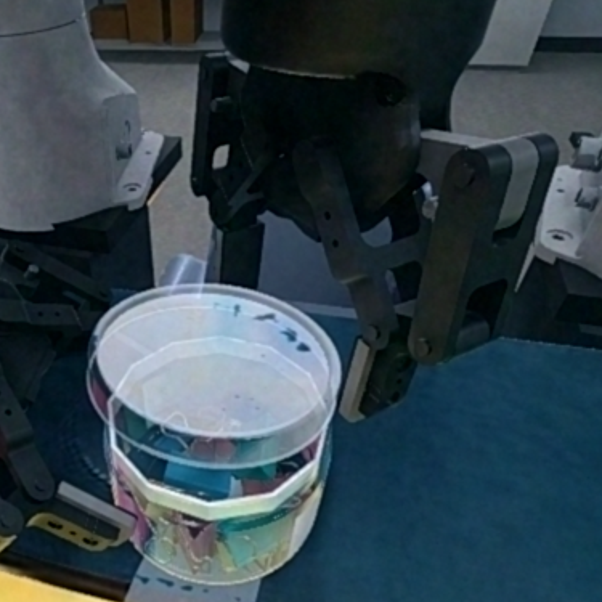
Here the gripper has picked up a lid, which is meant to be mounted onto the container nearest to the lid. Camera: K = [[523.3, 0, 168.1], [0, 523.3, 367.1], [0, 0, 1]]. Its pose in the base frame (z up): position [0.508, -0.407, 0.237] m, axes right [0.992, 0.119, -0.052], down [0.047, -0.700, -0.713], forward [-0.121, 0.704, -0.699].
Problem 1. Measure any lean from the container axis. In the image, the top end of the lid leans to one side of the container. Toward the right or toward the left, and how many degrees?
Toward the right, 5.2°
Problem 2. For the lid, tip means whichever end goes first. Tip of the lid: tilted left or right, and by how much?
Left by 5.2°
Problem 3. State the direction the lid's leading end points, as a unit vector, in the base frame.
[-0.09, -0.10, -0.99]
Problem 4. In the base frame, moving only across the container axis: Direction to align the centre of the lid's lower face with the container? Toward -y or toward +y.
-y
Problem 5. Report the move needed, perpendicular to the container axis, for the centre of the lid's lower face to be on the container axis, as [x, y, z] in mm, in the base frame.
[3.3, -6.6, 0.0]
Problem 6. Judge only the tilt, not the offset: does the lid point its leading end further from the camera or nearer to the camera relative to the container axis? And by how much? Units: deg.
Nearer, 5.5 degrees
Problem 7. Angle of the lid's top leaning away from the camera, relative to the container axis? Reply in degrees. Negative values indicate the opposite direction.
5.5
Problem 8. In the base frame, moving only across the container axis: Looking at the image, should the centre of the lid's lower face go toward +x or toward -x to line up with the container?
+x
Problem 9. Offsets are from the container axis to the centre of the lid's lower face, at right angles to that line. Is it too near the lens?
No
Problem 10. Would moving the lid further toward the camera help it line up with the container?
Yes
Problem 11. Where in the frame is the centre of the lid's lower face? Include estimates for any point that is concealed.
(210, 373)
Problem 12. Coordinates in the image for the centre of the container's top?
(216, 408)
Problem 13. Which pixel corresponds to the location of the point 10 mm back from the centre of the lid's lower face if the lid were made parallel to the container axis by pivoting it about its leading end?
(210, 355)
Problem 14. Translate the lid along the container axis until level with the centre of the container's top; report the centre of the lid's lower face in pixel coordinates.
(210, 396)
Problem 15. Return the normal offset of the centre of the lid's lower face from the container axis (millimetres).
7.3 mm
